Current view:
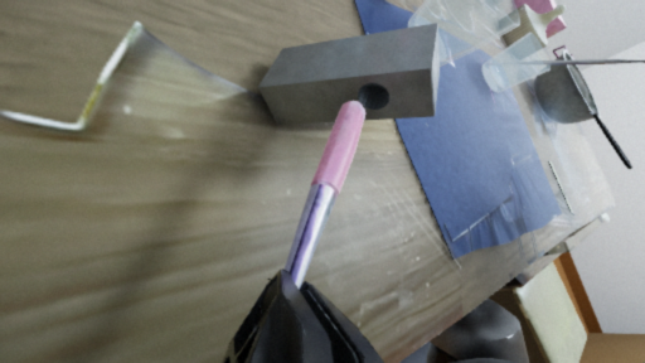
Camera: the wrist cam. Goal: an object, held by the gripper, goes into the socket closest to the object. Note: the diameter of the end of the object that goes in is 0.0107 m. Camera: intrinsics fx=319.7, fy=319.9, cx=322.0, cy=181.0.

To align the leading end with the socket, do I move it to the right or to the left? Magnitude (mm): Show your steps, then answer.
Leading end at (355, 106), socket at (373, 96)
Gap along the axis ≈ 13.1 mm
Pushed straight in, it lands at (361, 86)
Its miss has a component of 14.3 px to the left
Scale that way ≈ 2.29 px/mm
Offset = 14.3 / 2.29 = 6.2 mm
Final answer: Right, 6.2 mm

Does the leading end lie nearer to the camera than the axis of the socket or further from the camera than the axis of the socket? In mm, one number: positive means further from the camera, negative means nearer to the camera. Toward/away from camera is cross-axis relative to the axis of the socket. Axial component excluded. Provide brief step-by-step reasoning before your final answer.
Leading end at (355, 106), socket at (373, 96)
Gap along the axis ≈ 13.1 mm
Pushed straight in, it lands at (361, 86)
Its miss has a component of 6.4 px nearer to the camera
Scale that way ≈ 1.89 px/mm
Offset = 6.4 / 1.89 = 3.4 mm
Final answer: -3.4

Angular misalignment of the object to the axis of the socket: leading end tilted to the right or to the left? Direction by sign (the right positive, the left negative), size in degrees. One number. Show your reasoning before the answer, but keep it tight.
Leading end at (355, 106)
50 mm back along its center line: (318, 206)
If it were straight, that would be at (321, 205)
The difference has a component of 3.2 px to the left
At about 3.1 px/mm, that's 3.2 / 3.1 = 1.0 mm
Its back end leans asin(1.0 / 50) = 1° that way, so its leading end points to the right
Final answer: 1

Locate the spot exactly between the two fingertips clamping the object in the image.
(292, 281)

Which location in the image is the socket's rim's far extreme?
(369, 108)

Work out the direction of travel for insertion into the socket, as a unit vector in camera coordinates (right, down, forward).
[0.27, -0.77, 0.57]

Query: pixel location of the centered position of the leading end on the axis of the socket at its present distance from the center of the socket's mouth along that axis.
(367, 116)
